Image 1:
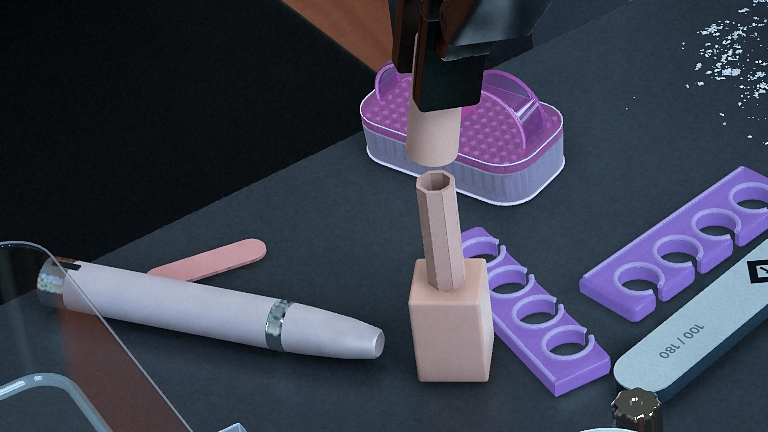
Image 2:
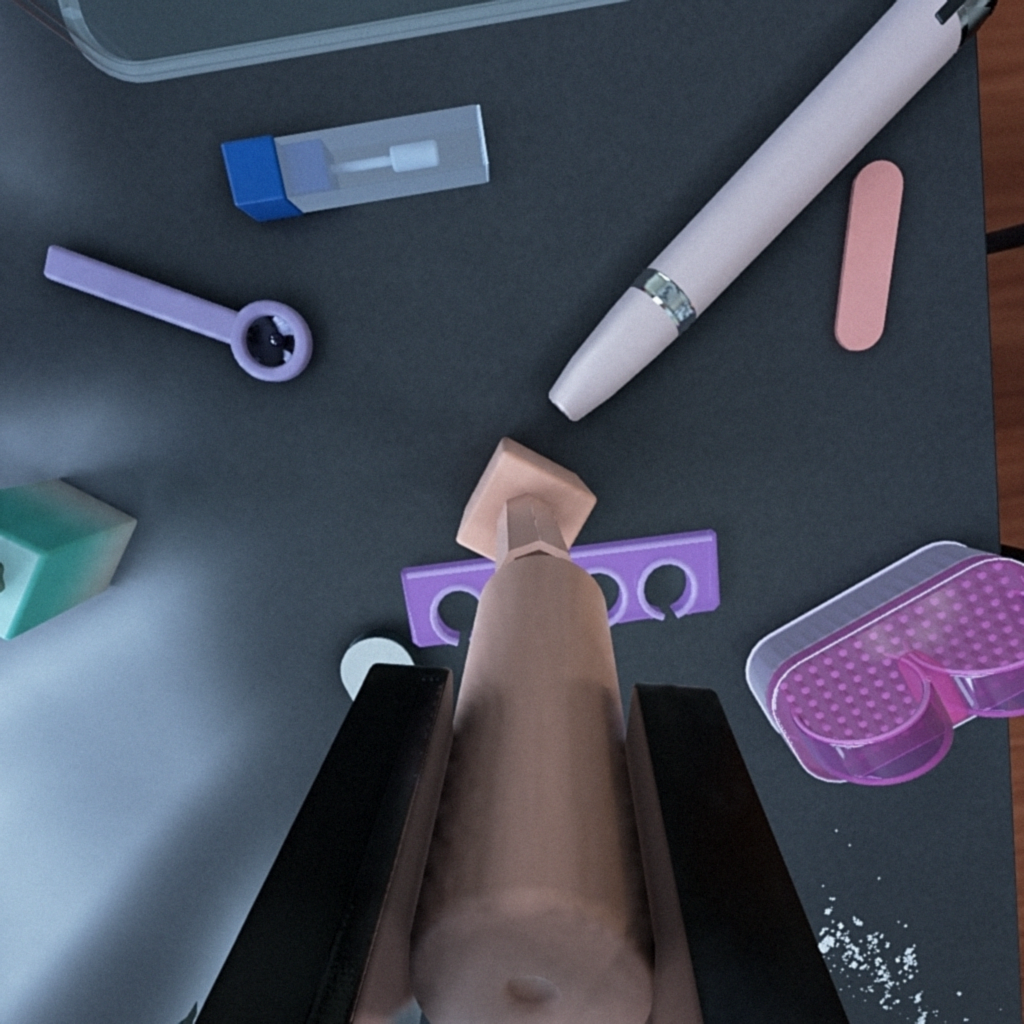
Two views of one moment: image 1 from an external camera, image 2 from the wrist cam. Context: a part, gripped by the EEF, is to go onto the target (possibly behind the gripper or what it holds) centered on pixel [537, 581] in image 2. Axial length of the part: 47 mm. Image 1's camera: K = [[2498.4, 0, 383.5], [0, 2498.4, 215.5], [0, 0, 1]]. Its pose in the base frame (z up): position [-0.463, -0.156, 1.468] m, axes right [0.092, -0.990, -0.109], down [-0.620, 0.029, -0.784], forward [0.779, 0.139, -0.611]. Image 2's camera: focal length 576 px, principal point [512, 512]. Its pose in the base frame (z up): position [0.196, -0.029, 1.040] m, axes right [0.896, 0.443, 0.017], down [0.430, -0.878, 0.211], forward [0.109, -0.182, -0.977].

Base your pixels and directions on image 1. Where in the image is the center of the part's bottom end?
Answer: [431, 150]
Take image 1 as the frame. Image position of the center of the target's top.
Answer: [435, 181]
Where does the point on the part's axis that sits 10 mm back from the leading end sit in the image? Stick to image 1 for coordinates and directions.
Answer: [433, 127]
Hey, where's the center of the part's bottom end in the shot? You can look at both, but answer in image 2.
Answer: [541, 613]
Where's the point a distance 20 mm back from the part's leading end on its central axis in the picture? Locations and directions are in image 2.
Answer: [539, 709]
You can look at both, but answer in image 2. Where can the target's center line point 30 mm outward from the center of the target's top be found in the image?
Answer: [553, 669]
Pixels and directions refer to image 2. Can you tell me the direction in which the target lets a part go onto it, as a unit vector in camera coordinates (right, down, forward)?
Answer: [-0.02, -0.21, 0.98]
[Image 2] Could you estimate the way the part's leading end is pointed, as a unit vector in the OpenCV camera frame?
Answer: [0.06, -0.35, 0.93]
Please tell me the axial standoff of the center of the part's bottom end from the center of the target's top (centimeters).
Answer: 1.35
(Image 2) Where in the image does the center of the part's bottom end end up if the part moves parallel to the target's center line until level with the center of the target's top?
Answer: [536, 581]
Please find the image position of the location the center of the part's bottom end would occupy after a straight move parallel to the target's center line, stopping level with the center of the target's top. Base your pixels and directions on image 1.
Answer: [435, 181]
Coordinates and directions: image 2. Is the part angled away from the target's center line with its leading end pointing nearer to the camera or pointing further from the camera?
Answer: nearer
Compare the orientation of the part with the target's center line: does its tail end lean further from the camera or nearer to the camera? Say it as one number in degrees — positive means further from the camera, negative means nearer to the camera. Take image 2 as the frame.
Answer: 7
